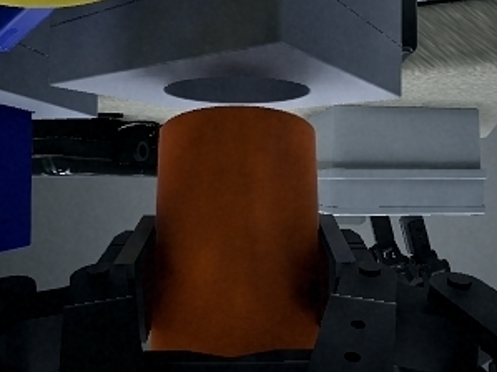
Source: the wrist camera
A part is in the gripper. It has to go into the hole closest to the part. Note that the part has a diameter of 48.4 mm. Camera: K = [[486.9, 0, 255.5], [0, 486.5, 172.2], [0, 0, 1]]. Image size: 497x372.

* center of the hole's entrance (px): (237, 92)
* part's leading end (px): (237, 134)
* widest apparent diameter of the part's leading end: 156 px
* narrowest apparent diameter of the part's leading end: 52 px
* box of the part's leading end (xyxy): [159, 104, 314, 156]
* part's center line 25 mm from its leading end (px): (237, 213)
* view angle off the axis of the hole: 80°
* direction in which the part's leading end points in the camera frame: [-0.01, -0.97, 0.26]
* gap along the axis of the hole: 17.6 mm
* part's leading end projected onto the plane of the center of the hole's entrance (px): (237, 78)
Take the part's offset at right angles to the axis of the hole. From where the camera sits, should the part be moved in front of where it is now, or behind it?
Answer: behind
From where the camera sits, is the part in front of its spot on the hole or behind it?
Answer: in front
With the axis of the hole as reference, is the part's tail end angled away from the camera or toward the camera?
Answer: toward
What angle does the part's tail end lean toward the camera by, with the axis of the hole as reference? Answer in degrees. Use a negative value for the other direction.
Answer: 14
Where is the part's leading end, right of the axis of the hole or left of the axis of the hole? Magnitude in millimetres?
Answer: 0.2 mm right
